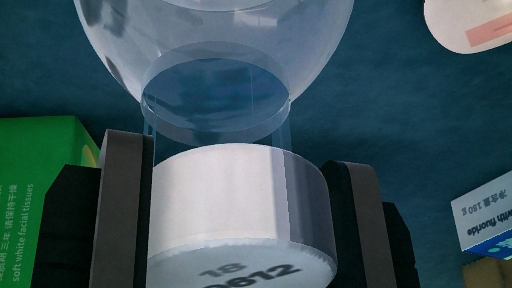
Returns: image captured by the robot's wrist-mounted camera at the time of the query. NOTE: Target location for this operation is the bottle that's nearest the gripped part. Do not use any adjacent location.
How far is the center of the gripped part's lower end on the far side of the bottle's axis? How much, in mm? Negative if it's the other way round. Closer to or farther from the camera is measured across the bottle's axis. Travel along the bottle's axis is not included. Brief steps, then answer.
Leading end at (233, 189), bottle at (216, 169)
Gap along the axis ≈ 2.9 mm
Pushed straight on, it lands at (232, 174)
Its miss has a component of 5.6 px away from the camera
Scale that way ≈ 3.05 px/mm
Offset = 5.6 / 3.05 = 1.8 mm
Answer: 1.8
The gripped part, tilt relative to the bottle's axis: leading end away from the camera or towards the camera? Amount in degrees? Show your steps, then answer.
If it were straight, the gripped part would be seen about 62° from end-on
It's seen about 62° from end-on
Its tail end leans 62 - 62 = 0°
Answer: 0°
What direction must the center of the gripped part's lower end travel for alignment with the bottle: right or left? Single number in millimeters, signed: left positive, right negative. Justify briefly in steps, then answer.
Leading end at (233, 189), bottle at (216, 169)
Gap along the axis ≈ 2.9 mm
Pushed straight on, it lands at (232, 174)
Its miss has a component of 16.5 px right
Scale that way ≈ 6.09 px/mm
Offset = 16.5 / 6.09 = 2.7 mm
Answer: 2.7
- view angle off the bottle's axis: 60°
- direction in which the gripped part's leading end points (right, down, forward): [-0.05, -0.84, 0.54]
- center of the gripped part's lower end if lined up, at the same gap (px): (216, 184)
